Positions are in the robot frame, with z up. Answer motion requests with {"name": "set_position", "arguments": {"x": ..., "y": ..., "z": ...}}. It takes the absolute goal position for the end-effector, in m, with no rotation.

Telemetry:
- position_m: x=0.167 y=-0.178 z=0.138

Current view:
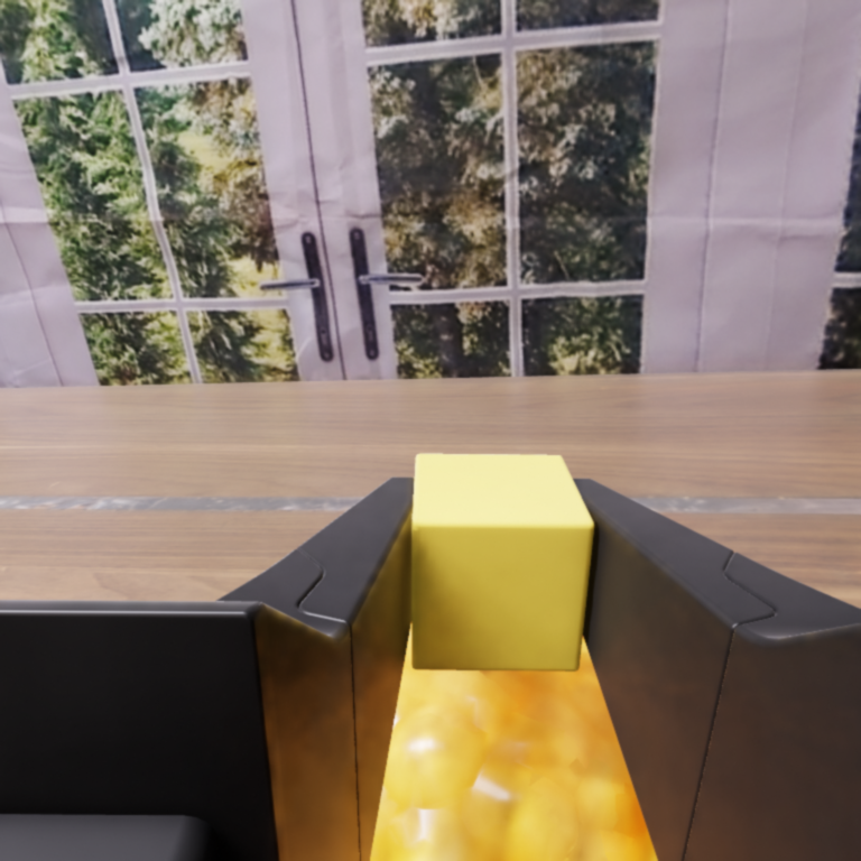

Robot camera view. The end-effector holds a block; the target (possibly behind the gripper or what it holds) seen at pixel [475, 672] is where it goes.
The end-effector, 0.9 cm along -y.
{"name": "set_position", "arguments": {"x": 0.167, "y": -0.187, "z": 0.138}}
